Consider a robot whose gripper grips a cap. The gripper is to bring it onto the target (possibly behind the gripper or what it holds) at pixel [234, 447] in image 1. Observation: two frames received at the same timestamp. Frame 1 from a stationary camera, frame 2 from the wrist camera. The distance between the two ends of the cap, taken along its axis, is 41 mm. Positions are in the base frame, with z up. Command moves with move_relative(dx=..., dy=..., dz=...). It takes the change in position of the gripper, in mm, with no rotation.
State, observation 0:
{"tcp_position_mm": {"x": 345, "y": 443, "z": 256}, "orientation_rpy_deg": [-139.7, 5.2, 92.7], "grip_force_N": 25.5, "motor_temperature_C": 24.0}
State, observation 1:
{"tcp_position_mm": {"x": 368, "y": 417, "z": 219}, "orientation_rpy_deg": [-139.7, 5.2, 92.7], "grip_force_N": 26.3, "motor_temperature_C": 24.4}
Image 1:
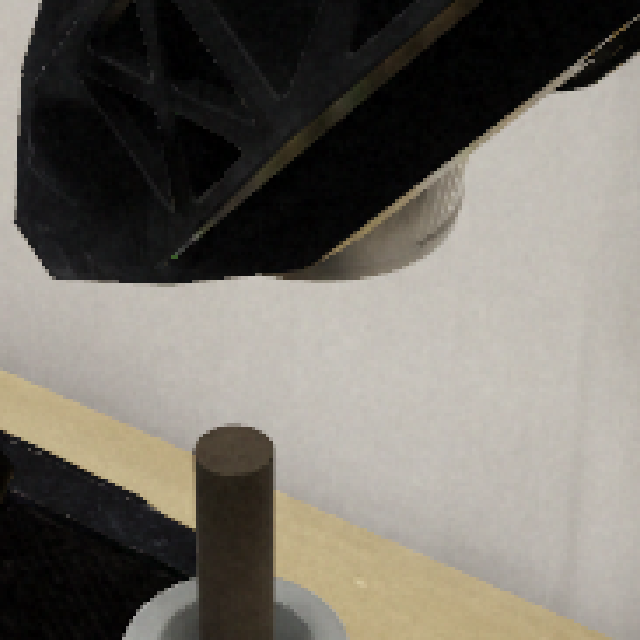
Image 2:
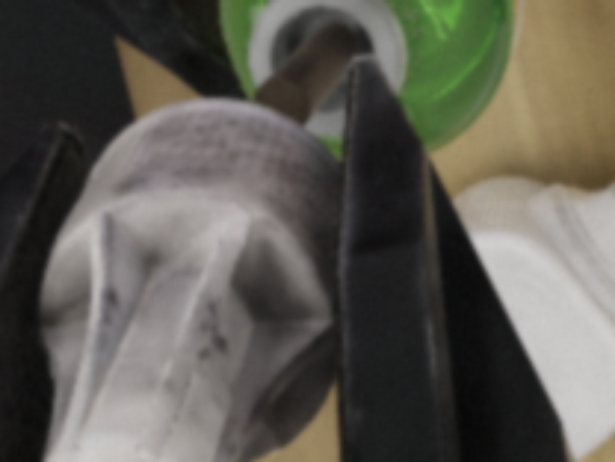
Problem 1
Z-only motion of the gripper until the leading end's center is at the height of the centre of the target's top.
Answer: move_relative(dx=0, dy=0, dz=-29)
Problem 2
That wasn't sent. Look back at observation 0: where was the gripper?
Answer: {"x": 345, "y": 443, "z": 256}
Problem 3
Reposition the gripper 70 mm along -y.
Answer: move_relative(dx=0, dy=-70, dz=0)
